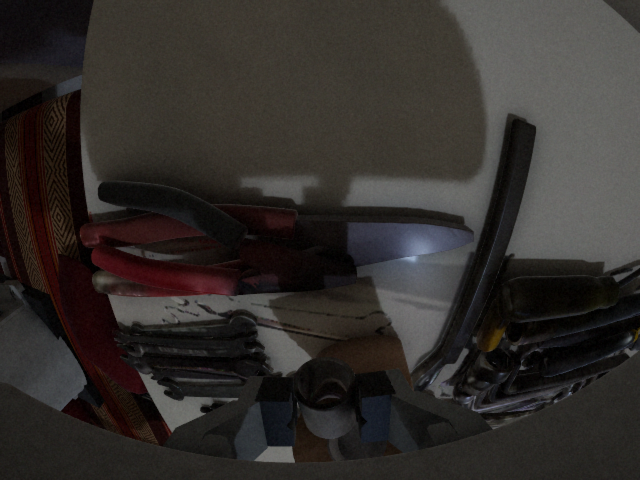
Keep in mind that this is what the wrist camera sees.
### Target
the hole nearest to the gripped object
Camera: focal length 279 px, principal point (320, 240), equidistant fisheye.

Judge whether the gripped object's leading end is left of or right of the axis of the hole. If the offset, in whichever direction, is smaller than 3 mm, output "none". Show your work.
Leading end at (330, 415), hole at (356, 442)
Gap along the axis ≈ 15.2 mm
Pushed straight in, it lands at (339, 417)
Its miss has a component of 16.1 px left
Scale that way ≈ 2.31 px/mm
Offset = 16.1 / 2.31 = 7.0 mm
Final answer: Left
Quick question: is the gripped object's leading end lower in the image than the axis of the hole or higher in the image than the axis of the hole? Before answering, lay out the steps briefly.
Leading end at (330, 415), hole at (356, 442)
Gap along the axis ≈ 15.2 mm
Pushed straight in, it lands at (339, 417)
Its miss has a component of 25.9 px up in the image
Scale that way ≈ 2.18 px/mm
Offset = 25.9 / 2.18 = 11.9 mm
Final answer: Higher
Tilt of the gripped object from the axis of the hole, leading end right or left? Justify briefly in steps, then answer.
Leading end at (330, 415)
20 mm back along its center line: (325, 391)
If it were straight, that would be at (314, 412)
The difference has a component of 9.8 px right
At about 2.95 px/mm, that's 9.8 / 2.95 = 3.3 mm
Its back end leans asin(3.3 / 20) = 9° that way, so its leading end points left
Final answer: Left
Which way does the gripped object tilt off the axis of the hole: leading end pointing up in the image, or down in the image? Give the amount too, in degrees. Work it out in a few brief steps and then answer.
Leading end at (330, 415)
20 mm back along its center line: (325, 391)
If it were straight, that would be at (314, 412)
The difference has a component of 21.5 px up in the image
At about 2.89 px/mm, that's 21.5 / 2.89 = 7.4 mm
Its back end leans asin(7.4 / 20) = 22° that way, so its leading end points down in the image
Final answer: 22 deg down
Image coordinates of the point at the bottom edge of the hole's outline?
(357, 469)
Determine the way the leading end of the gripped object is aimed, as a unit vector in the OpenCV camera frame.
[0.11, 0.88, 0.47]
